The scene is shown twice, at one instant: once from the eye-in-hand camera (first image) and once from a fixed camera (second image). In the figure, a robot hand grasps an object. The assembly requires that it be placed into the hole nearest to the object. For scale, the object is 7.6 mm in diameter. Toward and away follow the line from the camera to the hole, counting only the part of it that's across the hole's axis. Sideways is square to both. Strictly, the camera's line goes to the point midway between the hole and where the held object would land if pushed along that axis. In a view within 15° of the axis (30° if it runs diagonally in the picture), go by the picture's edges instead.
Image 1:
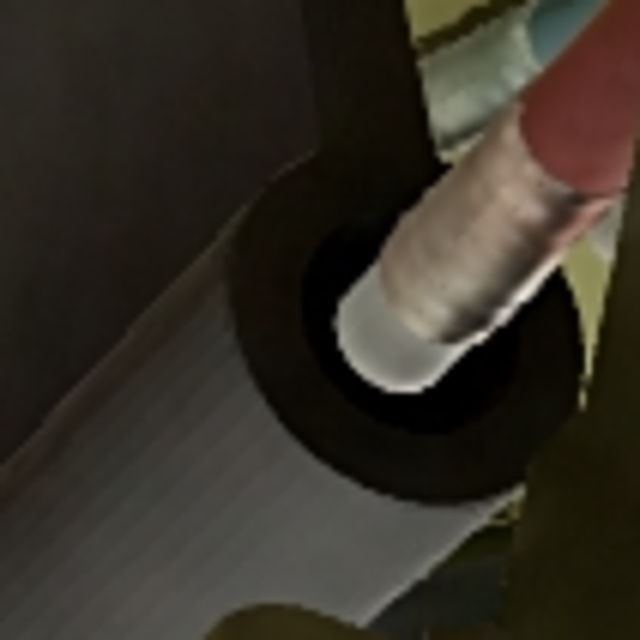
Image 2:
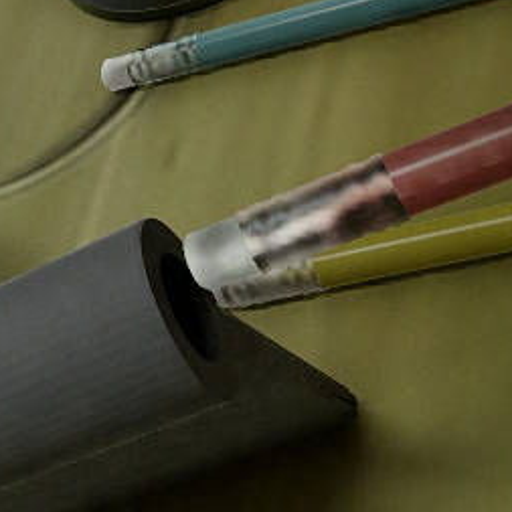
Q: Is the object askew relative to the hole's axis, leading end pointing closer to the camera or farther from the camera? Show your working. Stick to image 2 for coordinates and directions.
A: If it were straight, the object would be seen about 74° from end-on
It's seen about 77° from end-on
Its back end leans 77 - 74 = 3° farther from the camera, so its leading end points closer to the camera
=> Closer
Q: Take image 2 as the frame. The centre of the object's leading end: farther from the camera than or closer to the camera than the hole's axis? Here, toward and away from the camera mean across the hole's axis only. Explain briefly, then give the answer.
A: Image 2: leading end at [193, 264], hole at [190, 307]
Image 1: leading end at [385, 343], hole at [411, 320]
Let g be the gap along the axis, d the offset away from image 2's camera, and s the offset downward in image 2
s ≈ -4.1 mm
In image 2 it looks 2.2 mm out along the axis: 0.96 g + 0.29 d = 2.2
In image 1 it looks -0.1 mm across the axis (down is positive): -0.95 d + 0.3 s = -0.1
Solving: g = 2.7 mm, d = -1.2 mm
=> Closer
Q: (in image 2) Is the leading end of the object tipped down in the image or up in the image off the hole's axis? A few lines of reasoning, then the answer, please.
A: Leading end at [193, 264]
30 mm back along its center line: [464, 160]
If it were straight, that would be at [458, 149]
The difference has a component of 12.5 px down in the image
At about 10.09 px/mm, that's 12.5 / 10.09 = 1.2 mm
Its back end leans asin(1.2 / 30) = 2° that way, so its leading end points up in the image
=> Up
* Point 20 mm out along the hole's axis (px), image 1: [577, 162]
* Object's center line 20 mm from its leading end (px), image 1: [555, 160]
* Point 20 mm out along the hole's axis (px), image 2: [359, 235]
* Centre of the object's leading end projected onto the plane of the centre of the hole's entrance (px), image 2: [171, 274]
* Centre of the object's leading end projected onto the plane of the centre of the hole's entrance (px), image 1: [364, 363]
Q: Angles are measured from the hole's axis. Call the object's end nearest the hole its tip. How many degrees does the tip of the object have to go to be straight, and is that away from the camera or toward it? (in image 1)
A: 3°, away from the camera
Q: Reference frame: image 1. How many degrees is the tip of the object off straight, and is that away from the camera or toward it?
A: 3°, toward the camera
